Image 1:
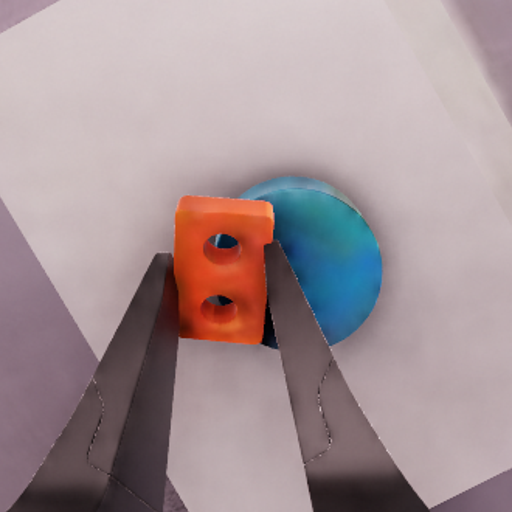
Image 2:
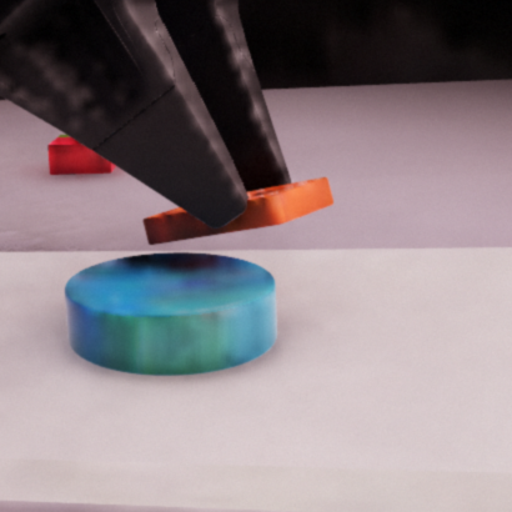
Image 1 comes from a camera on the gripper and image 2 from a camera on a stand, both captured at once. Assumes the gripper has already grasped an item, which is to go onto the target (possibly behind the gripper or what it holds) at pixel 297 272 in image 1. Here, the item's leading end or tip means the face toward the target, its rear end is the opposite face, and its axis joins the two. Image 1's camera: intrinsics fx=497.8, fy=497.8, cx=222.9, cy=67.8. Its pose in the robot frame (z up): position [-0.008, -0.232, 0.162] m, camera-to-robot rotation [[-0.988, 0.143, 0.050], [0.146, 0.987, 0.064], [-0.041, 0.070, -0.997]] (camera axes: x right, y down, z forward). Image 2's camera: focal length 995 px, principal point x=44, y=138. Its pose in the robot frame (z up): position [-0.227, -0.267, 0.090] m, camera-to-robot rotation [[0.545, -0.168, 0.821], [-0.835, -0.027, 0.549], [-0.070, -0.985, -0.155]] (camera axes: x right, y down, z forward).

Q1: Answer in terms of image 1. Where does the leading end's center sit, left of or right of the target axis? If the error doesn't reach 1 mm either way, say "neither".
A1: left

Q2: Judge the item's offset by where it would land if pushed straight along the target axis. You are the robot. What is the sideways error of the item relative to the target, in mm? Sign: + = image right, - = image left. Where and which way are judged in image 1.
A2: -22 mm

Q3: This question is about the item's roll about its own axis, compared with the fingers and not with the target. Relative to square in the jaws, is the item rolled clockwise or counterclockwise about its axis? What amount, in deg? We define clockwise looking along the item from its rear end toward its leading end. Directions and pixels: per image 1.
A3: 13° clockwise

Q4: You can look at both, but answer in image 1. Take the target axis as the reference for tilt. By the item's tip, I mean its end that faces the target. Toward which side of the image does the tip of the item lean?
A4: Right

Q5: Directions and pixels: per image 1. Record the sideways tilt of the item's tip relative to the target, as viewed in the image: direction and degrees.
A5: Right, 3°

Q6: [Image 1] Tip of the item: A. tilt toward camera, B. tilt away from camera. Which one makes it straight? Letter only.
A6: B

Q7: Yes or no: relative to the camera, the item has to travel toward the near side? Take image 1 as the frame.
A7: No

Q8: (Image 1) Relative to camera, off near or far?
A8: Near
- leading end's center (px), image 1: x=222, y=262
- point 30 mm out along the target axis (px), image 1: x=310, y=331
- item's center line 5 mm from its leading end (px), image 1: x=220, y=275
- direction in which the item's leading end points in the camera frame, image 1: [0.06, -0.32, 0.94]
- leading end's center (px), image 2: x=239, y=225
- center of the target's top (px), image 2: x=168, y=280
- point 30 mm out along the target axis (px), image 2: x=162, y=161
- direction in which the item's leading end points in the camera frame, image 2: [0.24, 0.97, -0.04]
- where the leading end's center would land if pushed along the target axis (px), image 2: x=240, y=261
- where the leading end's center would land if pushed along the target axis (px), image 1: x=223, y=248

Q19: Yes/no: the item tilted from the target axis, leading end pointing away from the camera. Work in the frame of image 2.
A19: no

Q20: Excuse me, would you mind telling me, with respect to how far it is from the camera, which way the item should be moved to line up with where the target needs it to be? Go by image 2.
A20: Nearer the camera

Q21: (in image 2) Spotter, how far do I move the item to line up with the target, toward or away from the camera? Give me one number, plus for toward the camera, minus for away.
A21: +15 mm
